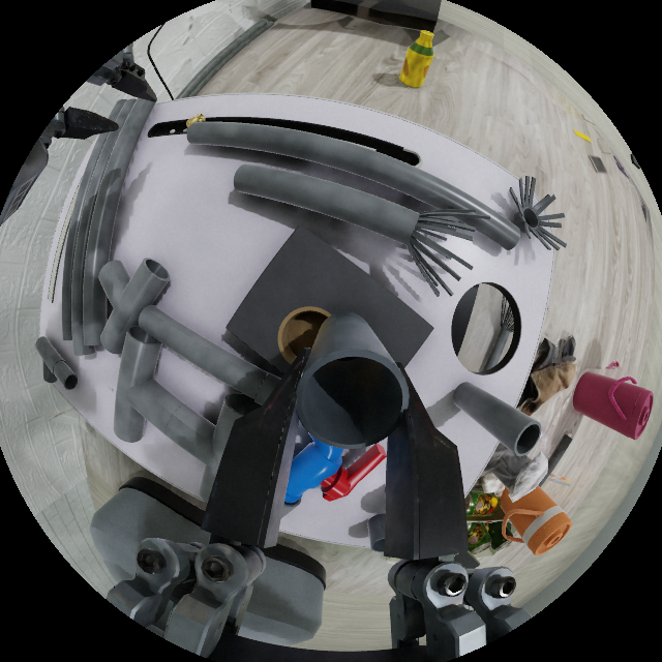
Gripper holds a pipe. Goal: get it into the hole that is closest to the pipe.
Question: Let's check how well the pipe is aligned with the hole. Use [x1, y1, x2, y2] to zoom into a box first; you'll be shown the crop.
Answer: [260, 260, 450, 450]
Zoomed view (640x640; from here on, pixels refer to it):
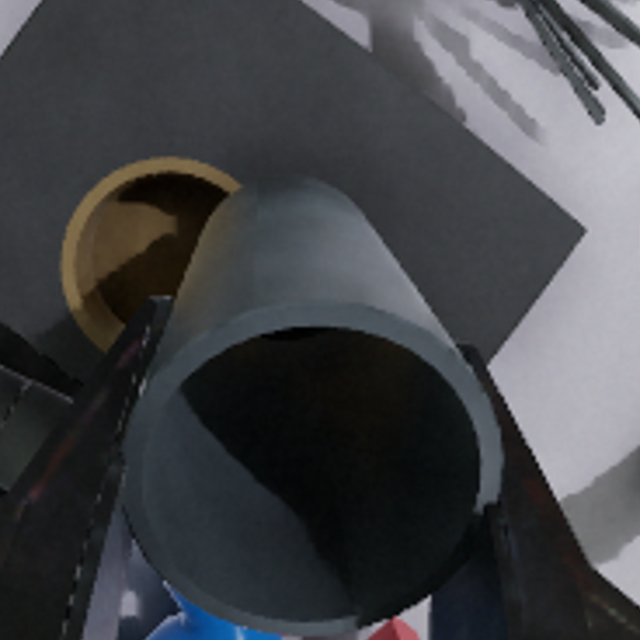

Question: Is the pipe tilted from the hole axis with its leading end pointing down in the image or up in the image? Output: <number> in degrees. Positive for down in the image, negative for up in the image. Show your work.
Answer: Leading end at (287, 265)
50 mm back along its center line: (300, 378)
If it were straight, that would be at (309, 324)
The difference has a component of 55.0 px down in the image
At about 9.75 px/mm, that's 55.0 / 9.75 = 5.6 mm
Its back end leans asin(5.6 / 50) = 6° that way, so its leading end points up in the image
Answer: -6

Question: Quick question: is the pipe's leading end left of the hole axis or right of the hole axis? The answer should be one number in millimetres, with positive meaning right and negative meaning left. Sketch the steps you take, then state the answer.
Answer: Leading end at (287, 265), hole at (168, 268)
Gap along the axis ≈ 7.1 mm
Pushed straight in, it lands at (285, 260)
Its miss has a component of 117.0 px right
Scale that way ≈ 5.92 px/mm
Offset = 117.0 / 5.92 = 19.8 mm
Answer: 19.8

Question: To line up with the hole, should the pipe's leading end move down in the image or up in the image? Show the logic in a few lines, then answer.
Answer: Leading end at (287, 265), hole at (168, 268)
Gap along the axis ≈ 7.1 mm
Pushed straight in, it lands at (285, 260)
Its miss has a component of 8.3 px up in the image
Scale that way ≈ 5.88 px/mm
Offset = 8.3 / 5.88 = 1.4 mm
Answer: down

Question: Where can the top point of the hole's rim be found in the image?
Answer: (167, 171)

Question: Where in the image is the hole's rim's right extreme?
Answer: (265, 268)

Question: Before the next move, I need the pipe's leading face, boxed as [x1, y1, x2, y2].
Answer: [196, 174, 377, 351]

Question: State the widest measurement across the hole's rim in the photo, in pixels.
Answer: 192

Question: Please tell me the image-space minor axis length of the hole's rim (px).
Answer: 188

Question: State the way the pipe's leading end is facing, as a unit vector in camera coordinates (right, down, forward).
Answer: [0.03, -0.20, 0.98]

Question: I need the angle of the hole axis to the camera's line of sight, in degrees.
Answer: 9
